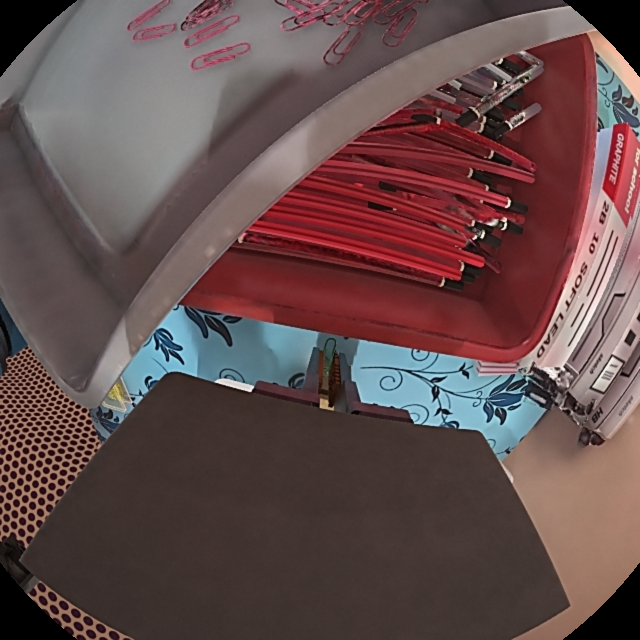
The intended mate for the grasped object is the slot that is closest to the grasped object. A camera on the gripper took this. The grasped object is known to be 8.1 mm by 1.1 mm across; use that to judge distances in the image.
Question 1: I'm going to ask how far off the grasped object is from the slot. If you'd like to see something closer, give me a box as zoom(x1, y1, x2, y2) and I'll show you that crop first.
zoom(260, 330, 360, 430)
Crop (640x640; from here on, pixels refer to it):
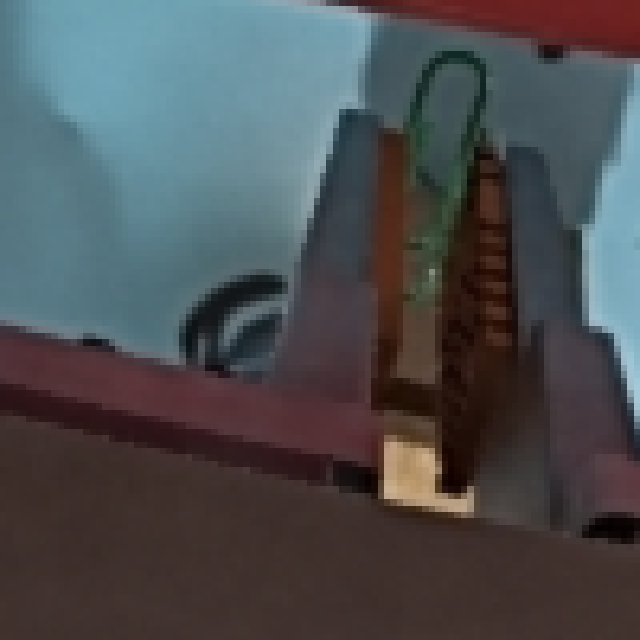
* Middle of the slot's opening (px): (411, 397)
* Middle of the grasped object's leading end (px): (390, 303)
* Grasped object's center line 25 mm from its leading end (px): (459, 92)
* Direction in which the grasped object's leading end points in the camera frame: [-0.27, 0.90, 0.34]
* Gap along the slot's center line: 0.0171 m
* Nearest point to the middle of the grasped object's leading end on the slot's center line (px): (455, 281)
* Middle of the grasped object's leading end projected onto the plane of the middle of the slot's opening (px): (348, 421)
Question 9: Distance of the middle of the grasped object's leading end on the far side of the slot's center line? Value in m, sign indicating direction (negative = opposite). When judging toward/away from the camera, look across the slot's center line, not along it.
-0.0076
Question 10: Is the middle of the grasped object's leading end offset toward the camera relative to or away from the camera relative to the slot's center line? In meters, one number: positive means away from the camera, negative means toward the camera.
-0.0076
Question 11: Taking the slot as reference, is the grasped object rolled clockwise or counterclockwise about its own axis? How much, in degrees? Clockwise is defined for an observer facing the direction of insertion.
Can't tell exactly from this view: probably between 28° clockwise and 5° counterclockwise. I'd look again from closer, or from another side.
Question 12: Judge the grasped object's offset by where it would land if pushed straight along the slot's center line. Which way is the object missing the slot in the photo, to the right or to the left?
It's missing it to the left.
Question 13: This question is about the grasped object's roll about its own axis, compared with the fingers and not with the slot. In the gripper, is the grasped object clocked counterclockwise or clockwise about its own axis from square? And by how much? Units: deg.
Hard to tell from this view: somewhere between 23° clockwise and 11° counterclockwise. A closer look or another angle would help.
